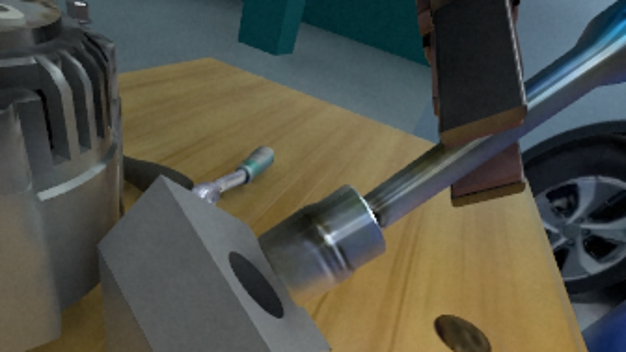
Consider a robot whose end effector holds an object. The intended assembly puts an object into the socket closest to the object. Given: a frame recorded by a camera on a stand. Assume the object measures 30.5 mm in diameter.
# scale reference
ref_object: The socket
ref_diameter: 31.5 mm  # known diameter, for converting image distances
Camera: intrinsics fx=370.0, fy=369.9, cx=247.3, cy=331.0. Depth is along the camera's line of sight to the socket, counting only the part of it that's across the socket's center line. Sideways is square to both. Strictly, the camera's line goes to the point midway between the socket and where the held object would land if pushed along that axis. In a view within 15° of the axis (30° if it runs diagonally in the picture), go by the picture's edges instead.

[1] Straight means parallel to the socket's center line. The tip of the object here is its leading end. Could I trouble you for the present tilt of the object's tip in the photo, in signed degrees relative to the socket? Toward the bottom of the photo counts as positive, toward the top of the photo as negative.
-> -7°
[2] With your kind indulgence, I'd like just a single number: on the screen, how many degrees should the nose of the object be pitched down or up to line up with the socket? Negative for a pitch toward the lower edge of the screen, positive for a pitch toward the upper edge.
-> -7°
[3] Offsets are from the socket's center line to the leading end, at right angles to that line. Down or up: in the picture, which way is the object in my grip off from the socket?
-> down
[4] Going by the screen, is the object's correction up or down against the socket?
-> The correction is up on the screen.
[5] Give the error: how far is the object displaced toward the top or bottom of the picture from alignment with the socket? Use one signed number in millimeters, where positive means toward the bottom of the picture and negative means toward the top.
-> +1.7 mm
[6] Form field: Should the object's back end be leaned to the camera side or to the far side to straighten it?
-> The back end should be leaned 7° to the camera side.
